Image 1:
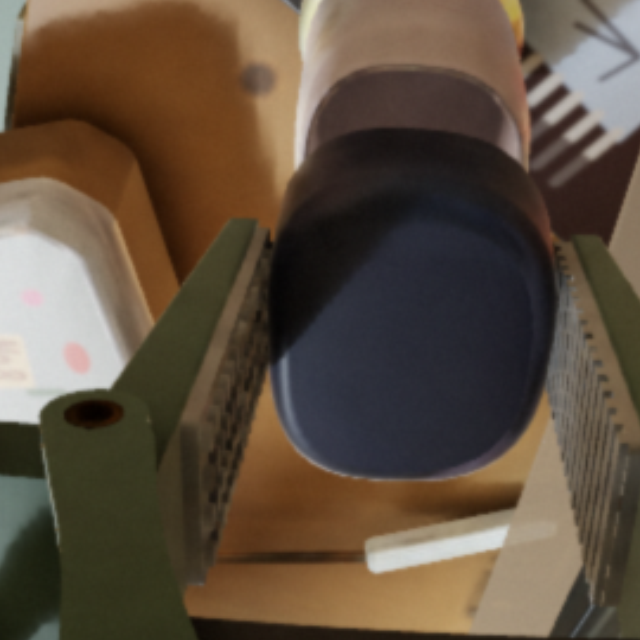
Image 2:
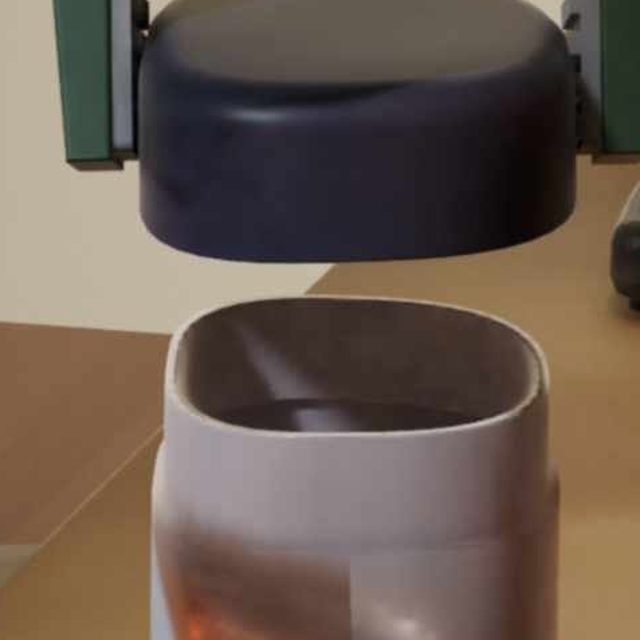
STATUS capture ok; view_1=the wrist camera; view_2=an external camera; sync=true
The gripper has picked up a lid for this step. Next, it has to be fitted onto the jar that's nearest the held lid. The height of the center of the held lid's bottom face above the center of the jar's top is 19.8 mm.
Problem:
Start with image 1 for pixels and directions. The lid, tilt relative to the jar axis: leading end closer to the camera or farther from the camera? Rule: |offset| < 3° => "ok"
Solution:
ok

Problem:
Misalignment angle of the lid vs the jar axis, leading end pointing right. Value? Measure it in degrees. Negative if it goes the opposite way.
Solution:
0

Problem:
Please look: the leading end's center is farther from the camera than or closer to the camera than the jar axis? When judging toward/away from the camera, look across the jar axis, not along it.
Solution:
farther
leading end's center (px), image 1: x=411, y=287
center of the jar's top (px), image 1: x=412, y=200
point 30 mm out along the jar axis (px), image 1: x=414, y=306
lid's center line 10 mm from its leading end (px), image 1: x=411, y=326
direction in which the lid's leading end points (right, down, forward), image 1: [0.07, -0.63, 0.77]
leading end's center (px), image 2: x=358, y=189
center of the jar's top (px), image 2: x=357, y=360
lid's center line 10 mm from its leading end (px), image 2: x=358, y=96
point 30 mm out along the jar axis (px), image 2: x=360, y=85
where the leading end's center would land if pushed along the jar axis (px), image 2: x=357, y=371
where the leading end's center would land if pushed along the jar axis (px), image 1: x=411, y=220

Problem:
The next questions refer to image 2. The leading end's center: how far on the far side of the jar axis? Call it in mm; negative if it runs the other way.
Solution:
-4.2

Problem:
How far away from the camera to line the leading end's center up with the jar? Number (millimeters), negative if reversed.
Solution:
4.2
